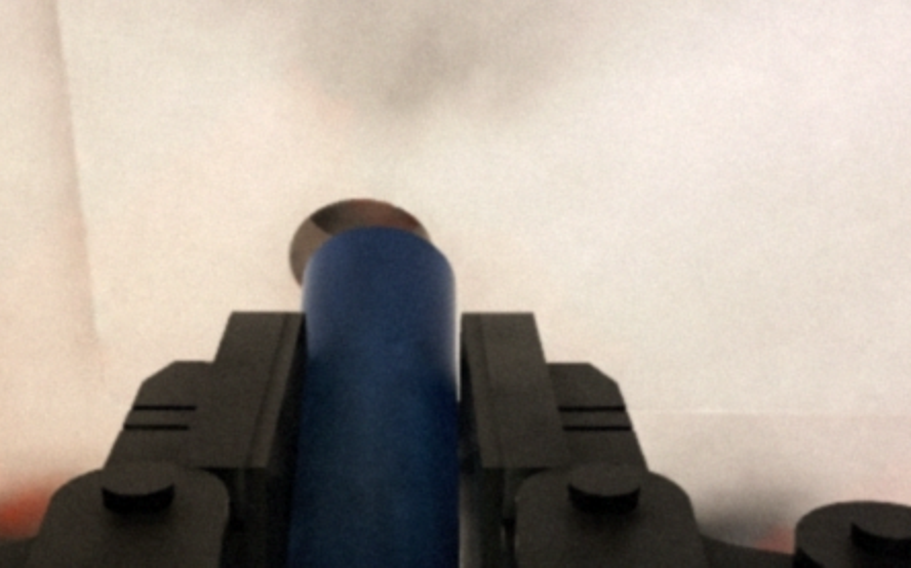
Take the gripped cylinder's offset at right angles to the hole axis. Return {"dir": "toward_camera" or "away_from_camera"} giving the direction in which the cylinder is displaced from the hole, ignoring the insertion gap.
{"dir": "toward_camera"}
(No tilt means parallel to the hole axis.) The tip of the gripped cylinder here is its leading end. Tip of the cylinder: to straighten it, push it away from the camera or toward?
Away
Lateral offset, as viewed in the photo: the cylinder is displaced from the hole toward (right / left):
Right
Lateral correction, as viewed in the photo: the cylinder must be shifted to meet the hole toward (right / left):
Left
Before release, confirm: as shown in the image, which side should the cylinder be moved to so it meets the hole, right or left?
Left
